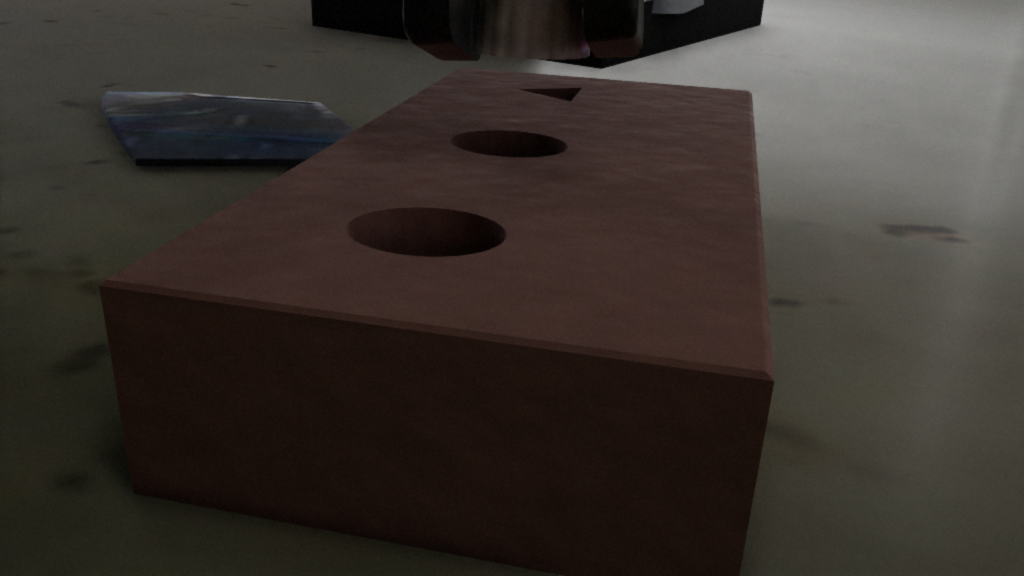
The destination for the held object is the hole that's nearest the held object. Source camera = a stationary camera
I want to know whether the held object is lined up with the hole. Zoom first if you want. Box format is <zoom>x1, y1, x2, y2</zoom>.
<zoom>370, 0, 640, 270</zoom>
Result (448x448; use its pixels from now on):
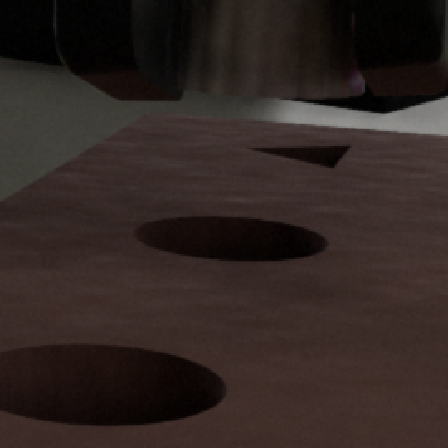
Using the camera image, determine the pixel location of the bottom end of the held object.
(262, 86)
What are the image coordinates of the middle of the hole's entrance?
(230, 237)
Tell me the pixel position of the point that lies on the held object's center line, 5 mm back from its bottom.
(265, 30)
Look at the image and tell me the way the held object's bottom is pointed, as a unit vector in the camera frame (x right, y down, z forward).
[-0.04, 0.93, 0.37]
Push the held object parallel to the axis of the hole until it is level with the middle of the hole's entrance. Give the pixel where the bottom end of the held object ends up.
(254, 266)
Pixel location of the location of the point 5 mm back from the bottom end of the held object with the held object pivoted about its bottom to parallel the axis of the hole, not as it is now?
(264, 30)
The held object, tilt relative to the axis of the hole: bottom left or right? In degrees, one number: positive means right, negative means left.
-0.2
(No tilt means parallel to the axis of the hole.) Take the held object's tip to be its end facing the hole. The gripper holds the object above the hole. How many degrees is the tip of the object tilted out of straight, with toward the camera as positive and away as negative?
+2.4°
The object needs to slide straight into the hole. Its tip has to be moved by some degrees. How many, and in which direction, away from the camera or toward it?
2.4 degrees, away from the camera.
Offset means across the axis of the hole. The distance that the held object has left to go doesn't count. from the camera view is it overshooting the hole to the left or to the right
to the right
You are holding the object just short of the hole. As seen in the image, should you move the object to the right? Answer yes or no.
No
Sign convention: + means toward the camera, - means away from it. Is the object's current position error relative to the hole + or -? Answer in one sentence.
The error is +.
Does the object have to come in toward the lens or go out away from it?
out
